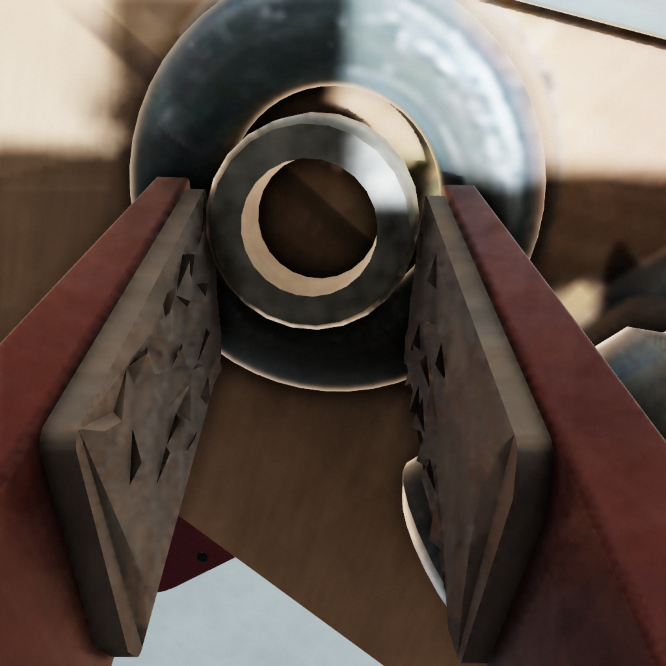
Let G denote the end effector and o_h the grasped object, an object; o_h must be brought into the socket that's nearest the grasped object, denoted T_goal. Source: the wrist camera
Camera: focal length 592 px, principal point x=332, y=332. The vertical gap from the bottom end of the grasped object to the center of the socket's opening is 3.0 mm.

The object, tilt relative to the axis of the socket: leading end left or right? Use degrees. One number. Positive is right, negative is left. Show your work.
Leading end at x=318, y=218
10 mm back along its center line: x=306, y=232
If it were straight, that would be at x=306, y=233
The difference has a component of 0.1 px left
At about 10.04 px/mm, that's 0.1 / 10.04 = 0.0 mm
Its tail end leans asin(0.0 / 10) = 0° that way
Final answer: 0
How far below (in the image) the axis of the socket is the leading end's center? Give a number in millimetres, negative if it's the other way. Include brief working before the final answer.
Leading end at x=318, y=218, socket at x=328, y=204
Gap along the axis ≈ 3.0 mm
Pushed straight in, it lands at x=321, y=215
Its miss has a component of 10.5 px toward the bottom of the picture
Scale that way ≈ 8.51 px/mm
Offset = 10.5 / 8.51 = 1.2 mm
Final answer: 1.2
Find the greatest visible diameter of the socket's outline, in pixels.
286 px
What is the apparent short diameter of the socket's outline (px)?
276 px
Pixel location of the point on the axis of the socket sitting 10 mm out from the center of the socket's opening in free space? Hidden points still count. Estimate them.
x=318, y=216
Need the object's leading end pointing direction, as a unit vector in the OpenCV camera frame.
[0.09, -0.32, 0.94]
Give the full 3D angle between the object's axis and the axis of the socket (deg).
0 degrees
